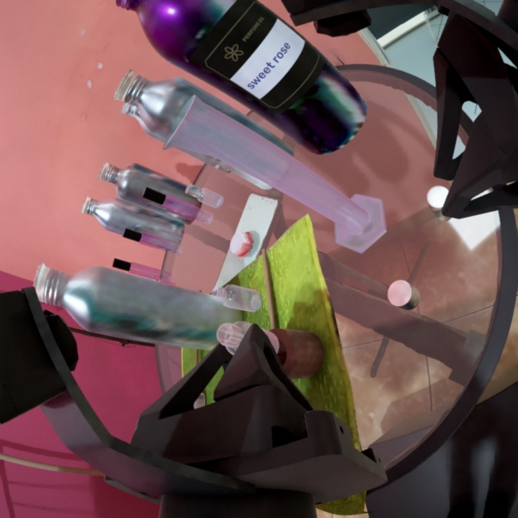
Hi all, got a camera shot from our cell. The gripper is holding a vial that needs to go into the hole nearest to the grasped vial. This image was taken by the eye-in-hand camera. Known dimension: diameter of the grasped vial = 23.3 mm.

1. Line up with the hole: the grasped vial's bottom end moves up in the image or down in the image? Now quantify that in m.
down, 0.005 m
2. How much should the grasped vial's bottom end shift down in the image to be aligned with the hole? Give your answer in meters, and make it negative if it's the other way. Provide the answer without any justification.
0.005
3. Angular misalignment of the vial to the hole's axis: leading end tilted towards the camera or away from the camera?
away
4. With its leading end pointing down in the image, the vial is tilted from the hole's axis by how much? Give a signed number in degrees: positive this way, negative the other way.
6.5
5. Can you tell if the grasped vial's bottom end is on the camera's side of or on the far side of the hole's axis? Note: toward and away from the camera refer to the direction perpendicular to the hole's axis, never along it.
far side
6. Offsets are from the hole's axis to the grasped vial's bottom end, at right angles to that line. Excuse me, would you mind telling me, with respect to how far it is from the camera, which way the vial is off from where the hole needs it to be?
Too far from the camera
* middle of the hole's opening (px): (274, 354)
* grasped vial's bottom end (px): (265, 347)
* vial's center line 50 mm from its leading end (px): (226, 333)
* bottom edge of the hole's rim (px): (273, 370)
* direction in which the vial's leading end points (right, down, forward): [0.48, 0.43, 0.76]
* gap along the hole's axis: 0.007 m
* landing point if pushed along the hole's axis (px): (272, 347)
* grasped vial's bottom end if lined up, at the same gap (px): (268, 354)
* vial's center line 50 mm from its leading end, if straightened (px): (206, 342)
